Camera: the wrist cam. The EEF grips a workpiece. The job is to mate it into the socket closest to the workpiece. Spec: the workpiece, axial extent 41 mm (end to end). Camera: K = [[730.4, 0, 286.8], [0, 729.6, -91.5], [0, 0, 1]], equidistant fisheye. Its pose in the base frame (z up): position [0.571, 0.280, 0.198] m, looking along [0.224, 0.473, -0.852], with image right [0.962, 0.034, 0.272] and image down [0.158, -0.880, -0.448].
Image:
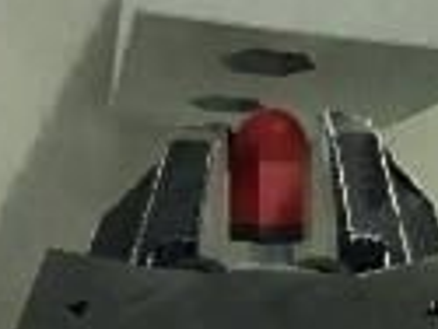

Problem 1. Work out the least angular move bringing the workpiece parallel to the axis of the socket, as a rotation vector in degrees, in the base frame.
[-8, 0, -5]
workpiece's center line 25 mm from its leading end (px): (271, 239)
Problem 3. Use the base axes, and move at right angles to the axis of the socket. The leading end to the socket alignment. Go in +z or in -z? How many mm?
+z, 3.7 mm
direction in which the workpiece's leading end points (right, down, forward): [-0.01, -0.94, 0.34]
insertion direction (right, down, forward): [0.03, -0.88, 0.47]
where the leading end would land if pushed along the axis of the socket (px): (272, 69)
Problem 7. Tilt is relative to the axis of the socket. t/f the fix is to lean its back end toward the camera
true
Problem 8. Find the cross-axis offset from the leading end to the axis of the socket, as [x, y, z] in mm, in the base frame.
[-1.9, 0.0, 3.7]
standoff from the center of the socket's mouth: 7.5 mm
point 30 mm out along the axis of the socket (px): (260, 225)
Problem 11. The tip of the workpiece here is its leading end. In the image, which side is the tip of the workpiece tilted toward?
Left
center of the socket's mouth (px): (267, 63)
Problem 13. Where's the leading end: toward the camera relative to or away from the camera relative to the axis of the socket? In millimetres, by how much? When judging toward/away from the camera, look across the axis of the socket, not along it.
Can't tell exactly from this view: probably between 2.0 mm toward and 9.0 mm away. A closer look or another angle would help.
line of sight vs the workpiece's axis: 86°
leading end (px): (270, 107)
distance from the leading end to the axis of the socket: 4.1 mm
